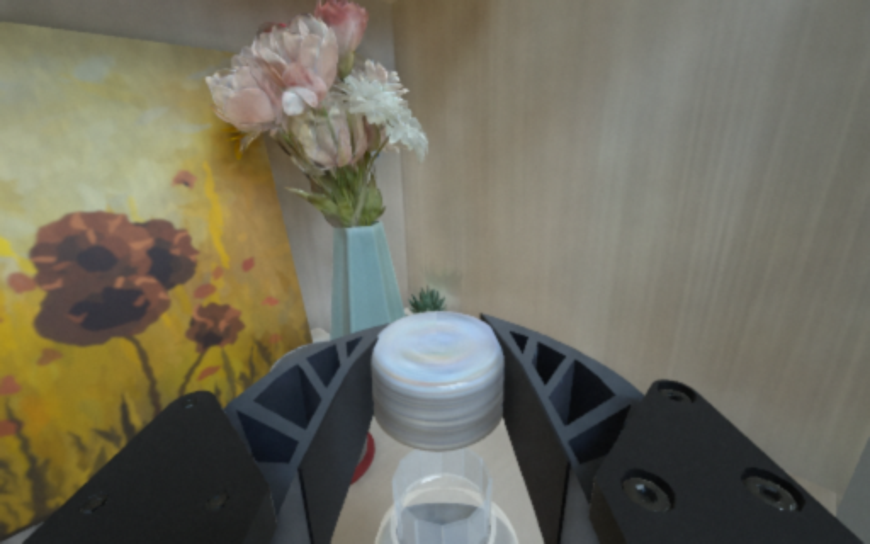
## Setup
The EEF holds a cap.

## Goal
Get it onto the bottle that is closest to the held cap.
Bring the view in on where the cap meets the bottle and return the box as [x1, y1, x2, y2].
[330, 244, 630, 544]
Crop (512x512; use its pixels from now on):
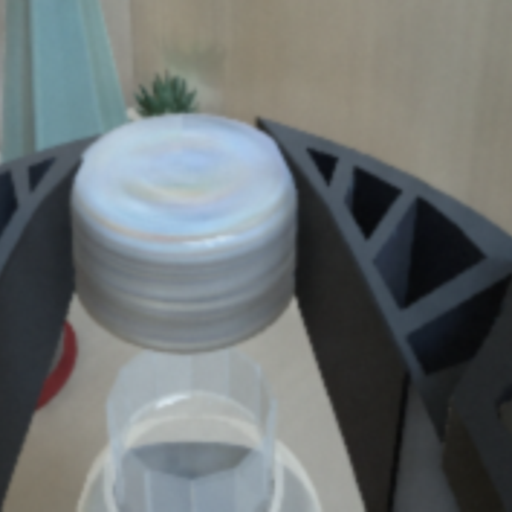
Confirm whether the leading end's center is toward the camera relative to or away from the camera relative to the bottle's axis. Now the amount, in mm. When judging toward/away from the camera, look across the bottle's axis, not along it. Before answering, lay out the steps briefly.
Leading end at (185, 261), bottle at (190, 401)
Gap along the axis ≈ 36.8 mm
Pushed straight on, it lands at (191, 413)
Its miss has a component of 11.5 px toward the camera
Scale that way ≈ 4.32 px/mm
Offset = 11.5 / 4.32 = 2.7 mm
So: 2.7 mm toward
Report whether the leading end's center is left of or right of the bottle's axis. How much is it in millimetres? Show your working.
Leading end at (185, 261), bottle at (190, 401)
Gap along the axis ≈ 36.8 mm
Pushed straight on, it lands at (191, 413)
Its miss has a component of 0.1 px right
Scale that way ≈ 4.87 px/mm
Offset = 0.1 / 4.87 = 0.0 mm
So: 0.0 mm
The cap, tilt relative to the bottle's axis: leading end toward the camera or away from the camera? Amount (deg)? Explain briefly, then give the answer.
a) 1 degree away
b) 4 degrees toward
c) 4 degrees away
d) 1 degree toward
If it were straight, the cap would be seen about 52° from end-on
It's seen about 48° from end-on
Its back end leans 52 - 48 = 4° toward the camera, so its leading end points away from the camera
So: c
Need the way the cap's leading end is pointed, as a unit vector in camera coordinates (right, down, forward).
[0.02, 0.92, 0.39]
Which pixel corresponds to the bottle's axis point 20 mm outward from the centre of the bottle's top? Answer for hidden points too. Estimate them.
(187, 323)
